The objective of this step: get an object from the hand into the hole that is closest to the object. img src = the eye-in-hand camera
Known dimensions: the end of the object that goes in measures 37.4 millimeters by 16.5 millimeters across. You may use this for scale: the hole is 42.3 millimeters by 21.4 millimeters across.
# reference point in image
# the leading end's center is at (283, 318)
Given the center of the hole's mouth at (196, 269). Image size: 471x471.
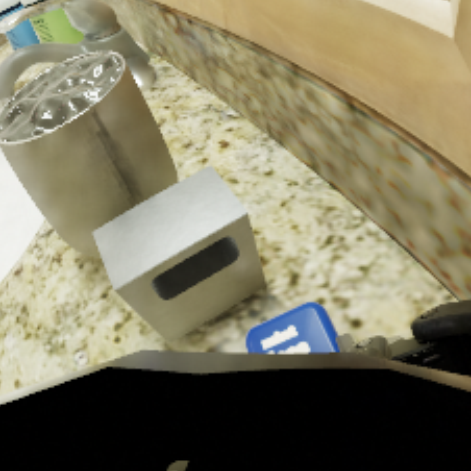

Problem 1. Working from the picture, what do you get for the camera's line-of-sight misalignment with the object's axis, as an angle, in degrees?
65
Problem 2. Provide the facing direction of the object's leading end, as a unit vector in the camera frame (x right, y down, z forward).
[-0.29, -0.78, 0.55]
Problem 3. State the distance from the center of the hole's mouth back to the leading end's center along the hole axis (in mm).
38.1
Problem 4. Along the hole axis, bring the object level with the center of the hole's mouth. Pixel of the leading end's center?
(239, 255)
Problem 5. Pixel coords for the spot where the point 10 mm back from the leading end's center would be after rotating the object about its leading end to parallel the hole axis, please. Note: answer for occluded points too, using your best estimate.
(296, 336)
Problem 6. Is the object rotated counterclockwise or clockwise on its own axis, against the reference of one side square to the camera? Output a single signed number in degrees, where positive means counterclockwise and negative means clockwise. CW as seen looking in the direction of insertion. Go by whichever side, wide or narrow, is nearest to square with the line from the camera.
10
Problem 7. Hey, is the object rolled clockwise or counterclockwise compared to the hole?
Counterclockwise
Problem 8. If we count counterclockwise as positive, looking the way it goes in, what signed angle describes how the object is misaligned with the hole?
13°
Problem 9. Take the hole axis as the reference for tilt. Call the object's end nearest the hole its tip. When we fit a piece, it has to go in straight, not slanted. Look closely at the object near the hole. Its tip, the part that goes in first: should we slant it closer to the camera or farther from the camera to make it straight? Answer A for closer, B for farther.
A
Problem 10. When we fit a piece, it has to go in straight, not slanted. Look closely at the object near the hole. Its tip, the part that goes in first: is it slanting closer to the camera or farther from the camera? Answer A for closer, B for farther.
B
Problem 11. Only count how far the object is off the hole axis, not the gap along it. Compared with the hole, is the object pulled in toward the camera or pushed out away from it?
Pushed out
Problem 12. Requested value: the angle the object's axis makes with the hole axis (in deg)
14
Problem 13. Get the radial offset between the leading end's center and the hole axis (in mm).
22.3
